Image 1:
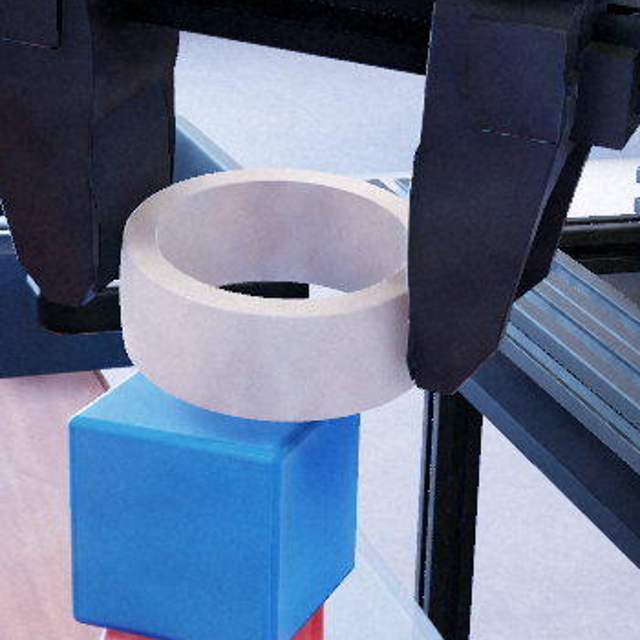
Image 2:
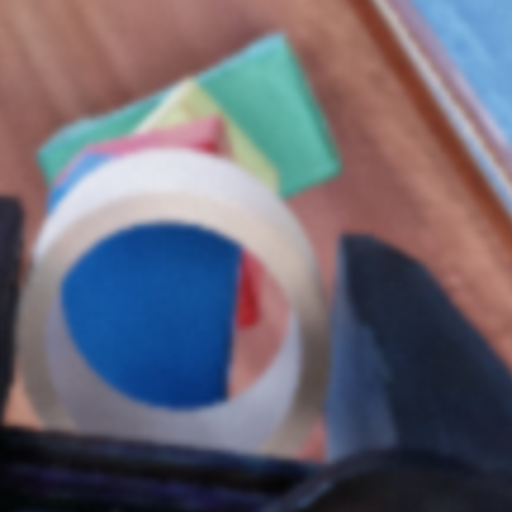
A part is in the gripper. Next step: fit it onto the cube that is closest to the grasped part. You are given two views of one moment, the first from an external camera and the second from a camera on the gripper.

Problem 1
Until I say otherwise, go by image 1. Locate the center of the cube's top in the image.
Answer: (219, 394)
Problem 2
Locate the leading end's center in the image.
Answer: (279, 340)
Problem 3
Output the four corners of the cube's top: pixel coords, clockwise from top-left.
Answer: (62, 416), (169, 342), (365, 373), (277, 454)
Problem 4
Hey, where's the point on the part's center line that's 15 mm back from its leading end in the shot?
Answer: (283, 235)
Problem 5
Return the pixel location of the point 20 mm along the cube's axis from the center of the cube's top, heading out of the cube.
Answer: (220, 245)
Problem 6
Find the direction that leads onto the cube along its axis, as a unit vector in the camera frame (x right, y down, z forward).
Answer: [-0.03, 0.93, 0.36]
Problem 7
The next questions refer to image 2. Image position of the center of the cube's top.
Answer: (134, 310)
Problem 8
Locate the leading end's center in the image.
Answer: (175, 293)
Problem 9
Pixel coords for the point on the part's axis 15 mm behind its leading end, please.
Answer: (172, 349)
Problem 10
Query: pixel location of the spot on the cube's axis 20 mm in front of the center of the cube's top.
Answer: (115, 361)
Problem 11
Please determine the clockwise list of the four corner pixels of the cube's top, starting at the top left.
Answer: (49, 188), (244, 215), (224, 437), (25, 405)
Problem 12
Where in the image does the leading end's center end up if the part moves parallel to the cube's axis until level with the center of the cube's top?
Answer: (180, 279)
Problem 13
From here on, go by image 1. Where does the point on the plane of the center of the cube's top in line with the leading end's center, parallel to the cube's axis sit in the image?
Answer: (278, 388)
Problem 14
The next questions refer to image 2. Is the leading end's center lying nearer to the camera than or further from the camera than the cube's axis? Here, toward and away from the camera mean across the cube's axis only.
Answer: Nearer
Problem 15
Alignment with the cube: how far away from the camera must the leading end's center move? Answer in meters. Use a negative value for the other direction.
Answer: 0.006
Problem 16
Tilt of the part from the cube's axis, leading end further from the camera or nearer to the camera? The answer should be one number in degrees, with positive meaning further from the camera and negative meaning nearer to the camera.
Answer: -7
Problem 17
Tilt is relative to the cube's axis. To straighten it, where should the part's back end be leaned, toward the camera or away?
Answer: It should be leaned toward the camera.
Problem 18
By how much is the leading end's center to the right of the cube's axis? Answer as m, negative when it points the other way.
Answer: 0.005
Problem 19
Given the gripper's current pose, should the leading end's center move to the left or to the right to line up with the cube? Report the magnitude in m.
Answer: Left, 0.005 m
